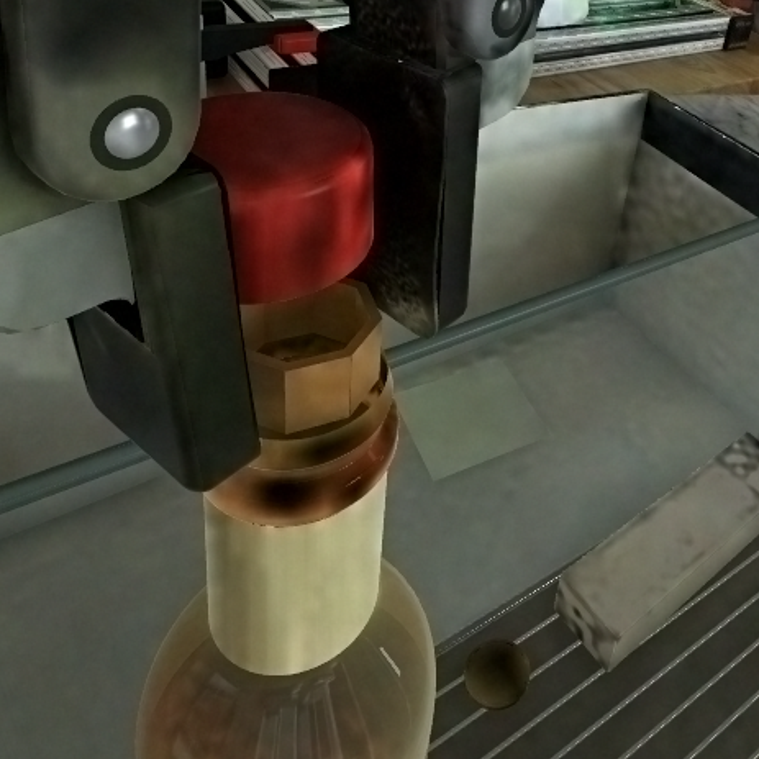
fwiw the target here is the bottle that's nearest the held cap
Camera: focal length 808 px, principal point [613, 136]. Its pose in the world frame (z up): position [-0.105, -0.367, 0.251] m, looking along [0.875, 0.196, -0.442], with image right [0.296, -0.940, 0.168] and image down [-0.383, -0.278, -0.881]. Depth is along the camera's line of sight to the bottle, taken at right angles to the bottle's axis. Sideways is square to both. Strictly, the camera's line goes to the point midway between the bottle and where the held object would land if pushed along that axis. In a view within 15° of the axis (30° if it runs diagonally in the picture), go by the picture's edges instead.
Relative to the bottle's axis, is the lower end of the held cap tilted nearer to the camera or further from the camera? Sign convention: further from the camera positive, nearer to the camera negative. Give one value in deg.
1
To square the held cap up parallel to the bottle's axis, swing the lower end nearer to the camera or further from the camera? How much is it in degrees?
1° nearer
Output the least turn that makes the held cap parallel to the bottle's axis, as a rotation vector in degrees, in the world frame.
[1, 2, 0]
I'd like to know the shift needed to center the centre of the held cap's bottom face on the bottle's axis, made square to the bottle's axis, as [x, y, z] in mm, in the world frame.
[2.4, -3.1, 0.0]
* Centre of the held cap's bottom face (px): [265, 237]
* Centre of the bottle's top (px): [301, 315]
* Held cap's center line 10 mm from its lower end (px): [259, 164]
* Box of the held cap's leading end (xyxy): [146, 182, 373, 305]
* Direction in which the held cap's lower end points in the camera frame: [-0.14, 0.87, 0.47]
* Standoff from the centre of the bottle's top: 12 mm
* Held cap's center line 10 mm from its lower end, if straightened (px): [263, 164]
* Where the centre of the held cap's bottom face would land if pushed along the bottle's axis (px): [267, 318]
